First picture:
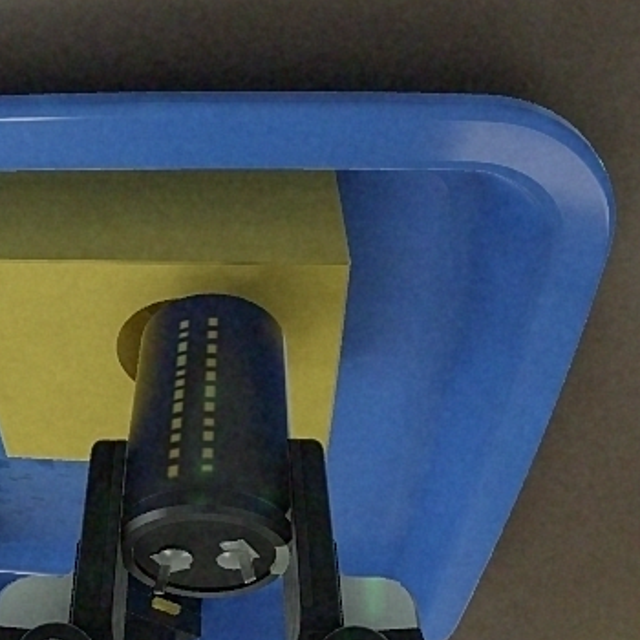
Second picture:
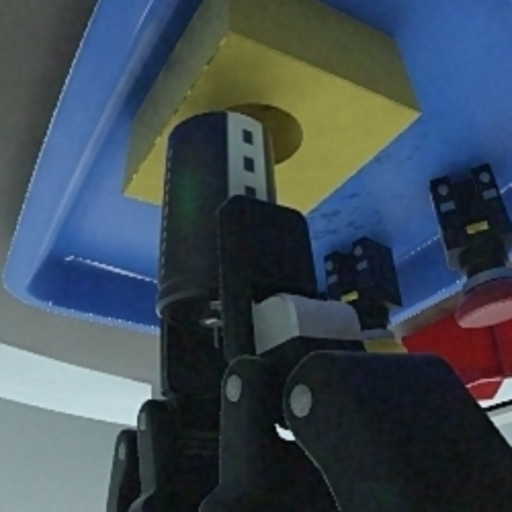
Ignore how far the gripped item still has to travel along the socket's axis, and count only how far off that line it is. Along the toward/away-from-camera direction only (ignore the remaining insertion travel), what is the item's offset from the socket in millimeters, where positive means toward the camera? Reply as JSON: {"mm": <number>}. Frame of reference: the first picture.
{"mm": 15.1}
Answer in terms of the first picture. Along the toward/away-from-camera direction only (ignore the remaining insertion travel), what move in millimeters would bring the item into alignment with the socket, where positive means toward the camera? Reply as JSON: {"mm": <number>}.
{"mm": -15.1}
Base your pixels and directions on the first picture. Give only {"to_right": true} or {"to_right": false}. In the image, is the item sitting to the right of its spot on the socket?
{"to_right": true}
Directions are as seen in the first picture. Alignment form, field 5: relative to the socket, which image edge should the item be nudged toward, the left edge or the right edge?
Left edge
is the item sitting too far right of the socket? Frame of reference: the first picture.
yes
